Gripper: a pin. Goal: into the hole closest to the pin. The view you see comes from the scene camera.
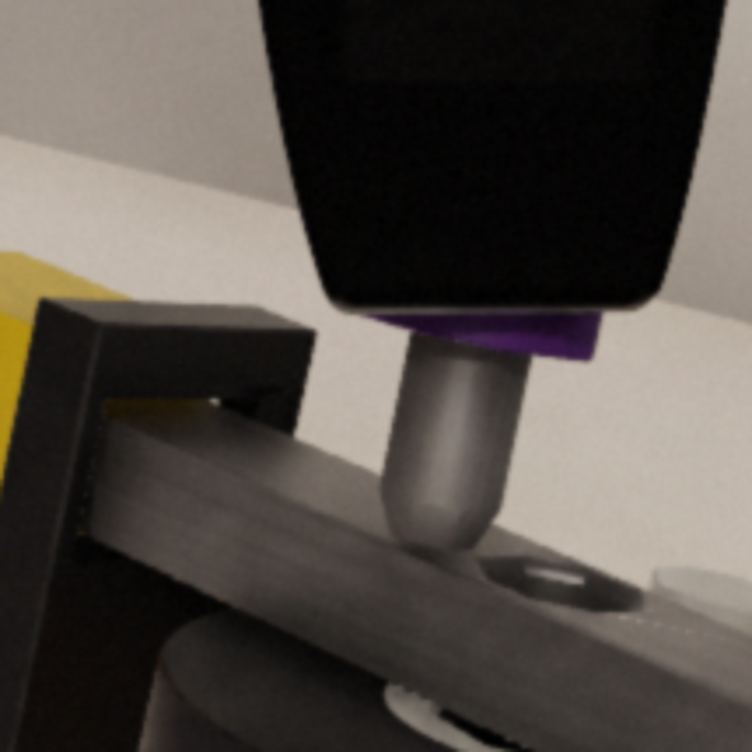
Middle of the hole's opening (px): (561, 584)
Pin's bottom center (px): (432, 542)
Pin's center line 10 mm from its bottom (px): (461, 394)
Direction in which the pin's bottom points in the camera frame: [-0.20, 0.97, 0.11]
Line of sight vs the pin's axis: 81.8°
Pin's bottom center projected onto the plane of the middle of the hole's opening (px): (429, 554)
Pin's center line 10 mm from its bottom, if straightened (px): (465, 397)
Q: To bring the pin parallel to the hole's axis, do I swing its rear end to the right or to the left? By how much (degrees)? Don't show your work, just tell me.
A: Right, 1.8°
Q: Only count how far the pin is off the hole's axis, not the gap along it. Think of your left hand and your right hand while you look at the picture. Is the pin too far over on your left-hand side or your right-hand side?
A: It's too far over on the left-hand side.
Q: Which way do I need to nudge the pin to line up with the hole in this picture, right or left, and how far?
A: Right, 9 mm
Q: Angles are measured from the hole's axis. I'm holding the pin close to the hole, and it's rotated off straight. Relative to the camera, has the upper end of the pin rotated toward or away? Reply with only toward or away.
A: away
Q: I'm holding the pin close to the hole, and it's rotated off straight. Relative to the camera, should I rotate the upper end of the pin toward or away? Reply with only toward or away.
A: toward
